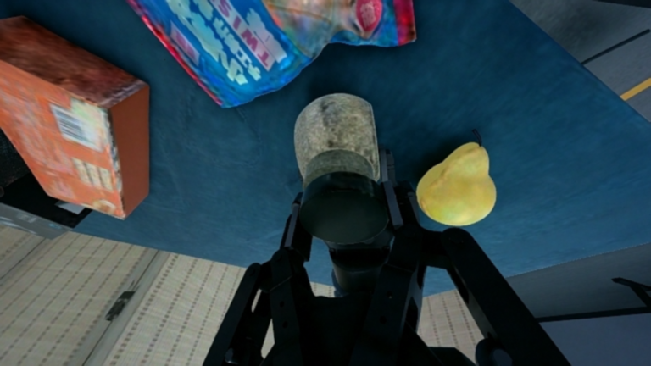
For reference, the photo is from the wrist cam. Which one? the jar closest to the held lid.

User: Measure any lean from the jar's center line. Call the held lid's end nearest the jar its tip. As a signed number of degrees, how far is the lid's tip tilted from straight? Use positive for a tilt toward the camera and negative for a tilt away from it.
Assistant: -5°
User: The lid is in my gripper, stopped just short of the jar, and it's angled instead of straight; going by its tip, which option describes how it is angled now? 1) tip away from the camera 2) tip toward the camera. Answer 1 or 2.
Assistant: 1
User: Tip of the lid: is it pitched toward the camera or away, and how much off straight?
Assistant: Away, 5°
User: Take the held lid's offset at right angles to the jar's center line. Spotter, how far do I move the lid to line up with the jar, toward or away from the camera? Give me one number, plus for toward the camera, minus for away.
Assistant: +3 mm
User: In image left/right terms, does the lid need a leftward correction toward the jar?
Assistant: Yes
